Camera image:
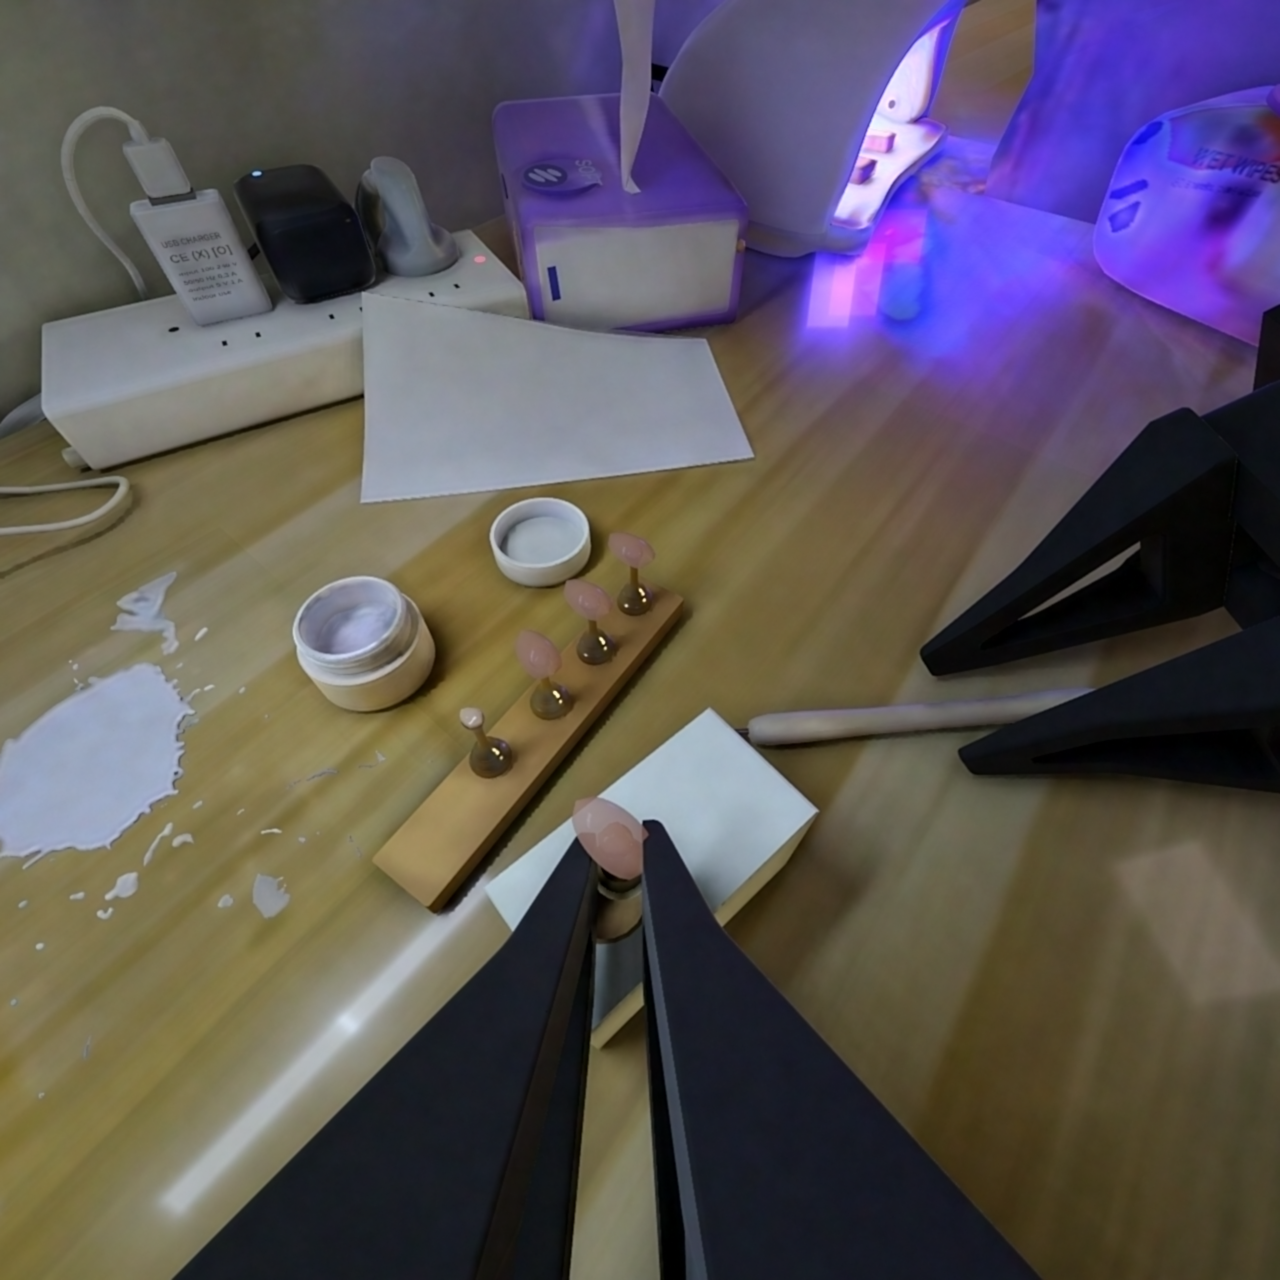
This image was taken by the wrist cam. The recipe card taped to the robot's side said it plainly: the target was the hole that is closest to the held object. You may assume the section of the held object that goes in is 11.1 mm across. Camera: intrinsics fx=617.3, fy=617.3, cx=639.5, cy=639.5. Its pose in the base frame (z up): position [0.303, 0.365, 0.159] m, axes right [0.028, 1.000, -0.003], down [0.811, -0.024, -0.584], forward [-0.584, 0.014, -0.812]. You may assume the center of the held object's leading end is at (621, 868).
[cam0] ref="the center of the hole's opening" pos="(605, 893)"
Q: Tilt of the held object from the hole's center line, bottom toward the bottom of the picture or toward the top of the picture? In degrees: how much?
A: up, 5°
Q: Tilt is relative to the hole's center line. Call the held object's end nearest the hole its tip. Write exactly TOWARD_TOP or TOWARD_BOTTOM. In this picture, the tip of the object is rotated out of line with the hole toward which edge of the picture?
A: TOWARD_TOP
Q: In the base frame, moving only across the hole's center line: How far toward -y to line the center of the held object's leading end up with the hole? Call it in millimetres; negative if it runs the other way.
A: 3.1
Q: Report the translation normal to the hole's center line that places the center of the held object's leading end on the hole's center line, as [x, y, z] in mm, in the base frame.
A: [3.6, -3.1, 0.0]
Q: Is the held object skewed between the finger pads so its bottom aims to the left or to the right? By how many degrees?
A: right, 1°
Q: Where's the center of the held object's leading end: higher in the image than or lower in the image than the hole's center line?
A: higher
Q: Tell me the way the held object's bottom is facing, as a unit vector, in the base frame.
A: [-0.09, 0.01, -1.00]
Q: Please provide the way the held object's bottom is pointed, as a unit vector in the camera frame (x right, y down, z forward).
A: [0.01, 0.51, 0.86]
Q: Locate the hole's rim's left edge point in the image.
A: (563, 893)
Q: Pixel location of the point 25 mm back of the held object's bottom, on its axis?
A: (615, 837)
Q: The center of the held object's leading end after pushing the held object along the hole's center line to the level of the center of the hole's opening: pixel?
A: (621, 872)
